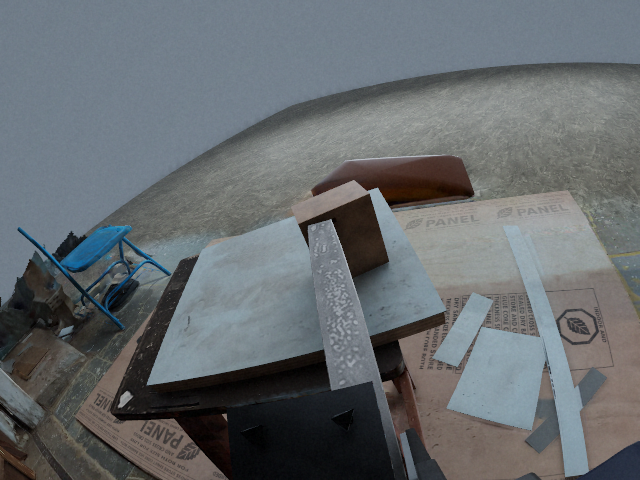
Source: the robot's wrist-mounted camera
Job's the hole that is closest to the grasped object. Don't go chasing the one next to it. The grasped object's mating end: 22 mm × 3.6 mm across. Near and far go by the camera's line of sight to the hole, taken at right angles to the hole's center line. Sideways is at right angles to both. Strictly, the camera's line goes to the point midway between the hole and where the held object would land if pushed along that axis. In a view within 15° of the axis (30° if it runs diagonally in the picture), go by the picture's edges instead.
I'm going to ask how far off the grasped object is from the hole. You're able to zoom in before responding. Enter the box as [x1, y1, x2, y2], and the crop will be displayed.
[260, 200, 370, 310]
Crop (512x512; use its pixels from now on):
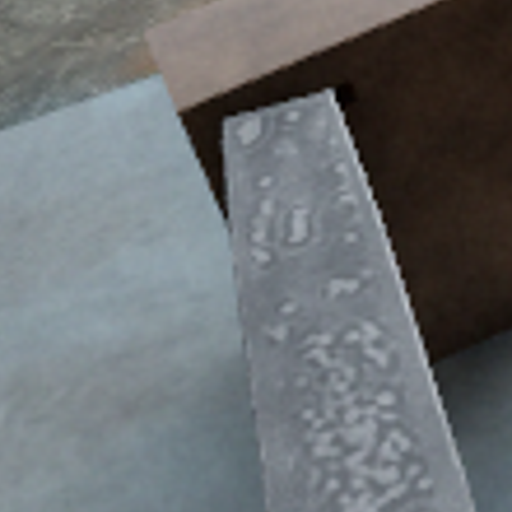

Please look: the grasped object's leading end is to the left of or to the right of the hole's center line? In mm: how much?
2 mm left

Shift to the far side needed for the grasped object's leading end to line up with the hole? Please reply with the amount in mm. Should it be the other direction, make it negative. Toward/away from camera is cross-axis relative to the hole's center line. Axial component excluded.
+4

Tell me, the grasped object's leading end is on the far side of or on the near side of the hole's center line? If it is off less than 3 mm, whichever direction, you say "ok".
near side

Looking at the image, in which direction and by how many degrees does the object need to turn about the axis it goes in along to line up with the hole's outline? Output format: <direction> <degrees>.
counterclockwise 4

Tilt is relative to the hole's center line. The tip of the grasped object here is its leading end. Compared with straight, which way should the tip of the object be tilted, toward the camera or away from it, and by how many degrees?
Away from the camera, 14°

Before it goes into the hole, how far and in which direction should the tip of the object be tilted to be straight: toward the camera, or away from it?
14° away from the camera

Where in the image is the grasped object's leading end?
(277, 111)

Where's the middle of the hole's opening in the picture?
(295, 116)

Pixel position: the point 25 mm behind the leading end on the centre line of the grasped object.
(302, 216)

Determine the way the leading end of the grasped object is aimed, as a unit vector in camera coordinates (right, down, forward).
[-0.16, -0.69, 0.70]

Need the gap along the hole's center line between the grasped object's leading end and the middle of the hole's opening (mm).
3

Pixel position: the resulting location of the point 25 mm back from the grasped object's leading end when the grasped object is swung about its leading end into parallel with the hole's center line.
(313, 175)

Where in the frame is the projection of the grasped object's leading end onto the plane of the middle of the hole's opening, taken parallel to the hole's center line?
(272, 103)

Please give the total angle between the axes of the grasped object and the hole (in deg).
18
